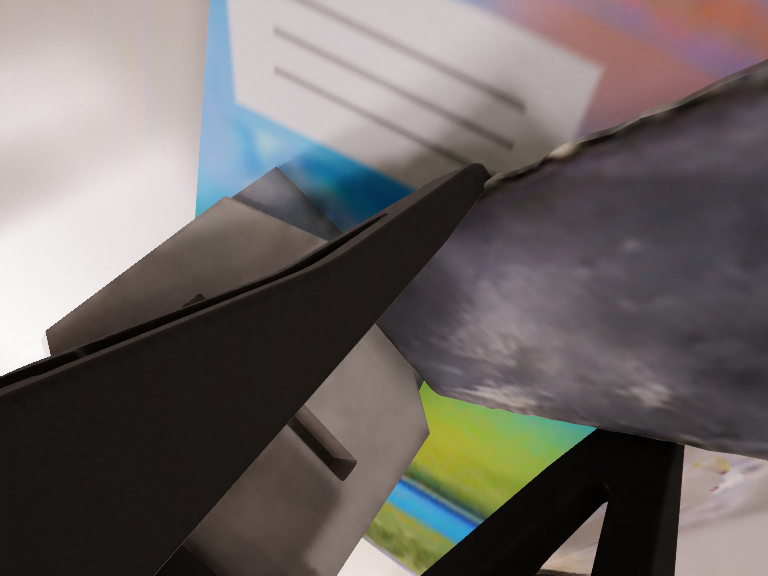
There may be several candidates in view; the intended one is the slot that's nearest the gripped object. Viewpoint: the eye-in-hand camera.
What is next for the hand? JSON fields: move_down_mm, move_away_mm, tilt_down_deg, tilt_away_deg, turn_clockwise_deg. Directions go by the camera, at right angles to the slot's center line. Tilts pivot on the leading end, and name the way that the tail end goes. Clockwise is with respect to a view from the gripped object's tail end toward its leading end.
{"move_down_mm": 10.6, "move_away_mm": -32.8, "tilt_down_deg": -5, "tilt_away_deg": 8, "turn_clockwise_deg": 1}
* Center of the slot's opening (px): (274, 391)
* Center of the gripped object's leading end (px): (382, 328)
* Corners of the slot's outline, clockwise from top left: (177, 310), (199, 291), (358, 462), (342, 483)
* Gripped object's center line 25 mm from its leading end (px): (432, 325)
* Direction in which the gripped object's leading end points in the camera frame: [-0.47, 0.09, 0.88]
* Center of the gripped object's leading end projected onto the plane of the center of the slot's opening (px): (379, 329)
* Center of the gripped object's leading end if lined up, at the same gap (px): (276, 391)
